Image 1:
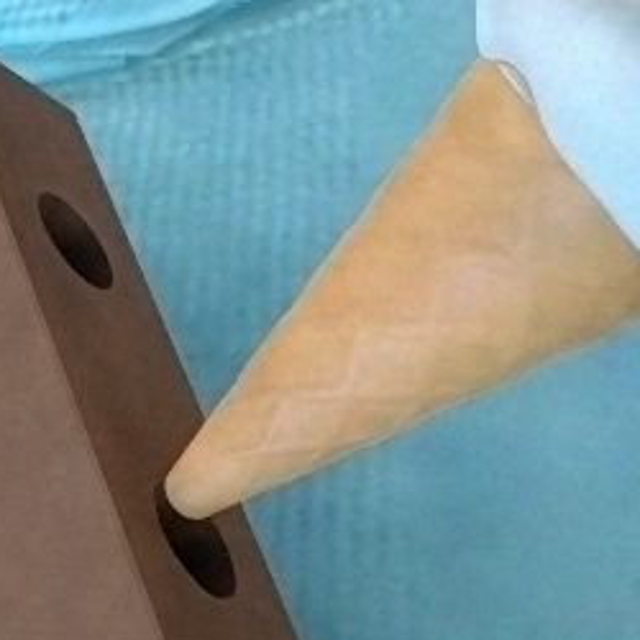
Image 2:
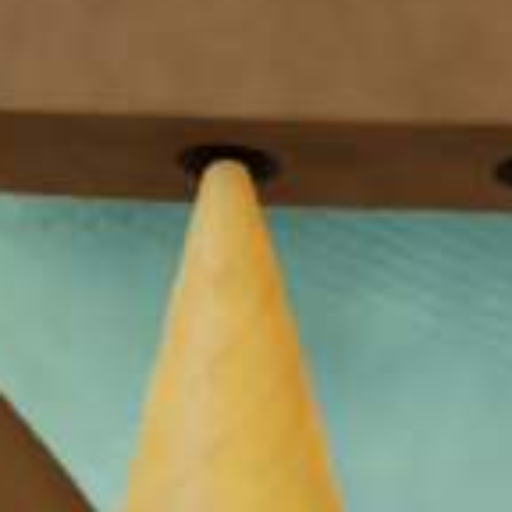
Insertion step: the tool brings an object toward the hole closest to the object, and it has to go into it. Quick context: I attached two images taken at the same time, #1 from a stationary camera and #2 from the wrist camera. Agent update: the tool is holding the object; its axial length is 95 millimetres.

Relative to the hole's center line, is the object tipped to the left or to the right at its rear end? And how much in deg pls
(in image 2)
Right, 6 degrees
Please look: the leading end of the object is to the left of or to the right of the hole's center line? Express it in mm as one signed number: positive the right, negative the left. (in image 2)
0
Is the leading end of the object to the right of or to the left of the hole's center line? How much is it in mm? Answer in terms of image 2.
0 mm
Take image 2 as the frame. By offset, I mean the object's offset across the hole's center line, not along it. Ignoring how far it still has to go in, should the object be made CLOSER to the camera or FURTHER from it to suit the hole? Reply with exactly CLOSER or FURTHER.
FURTHER
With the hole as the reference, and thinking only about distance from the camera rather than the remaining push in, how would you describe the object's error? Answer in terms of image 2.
Closer to the camera than the target
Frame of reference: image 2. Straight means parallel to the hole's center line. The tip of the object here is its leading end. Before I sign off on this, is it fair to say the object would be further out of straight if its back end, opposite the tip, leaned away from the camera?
No
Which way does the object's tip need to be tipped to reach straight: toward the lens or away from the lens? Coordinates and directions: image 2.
Toward the lens, by 3°.
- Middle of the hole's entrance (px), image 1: (195, 538)
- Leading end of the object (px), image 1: (174, 504)
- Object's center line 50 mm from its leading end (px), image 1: (564, 190)
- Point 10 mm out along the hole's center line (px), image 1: (271, 492)
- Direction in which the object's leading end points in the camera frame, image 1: [-0.70, 0.64, 0.31]
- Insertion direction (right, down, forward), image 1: [-0.75, 0.56, 0.35]
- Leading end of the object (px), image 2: (226, 162)
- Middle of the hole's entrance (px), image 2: (228, 164)
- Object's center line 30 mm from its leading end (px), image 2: (229, 400)
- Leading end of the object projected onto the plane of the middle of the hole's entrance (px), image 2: (228, 143)
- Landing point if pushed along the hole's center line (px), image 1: (154, 517)
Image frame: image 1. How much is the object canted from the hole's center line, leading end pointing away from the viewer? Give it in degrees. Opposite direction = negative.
-1
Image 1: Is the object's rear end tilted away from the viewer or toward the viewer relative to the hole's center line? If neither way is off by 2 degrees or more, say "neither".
neither
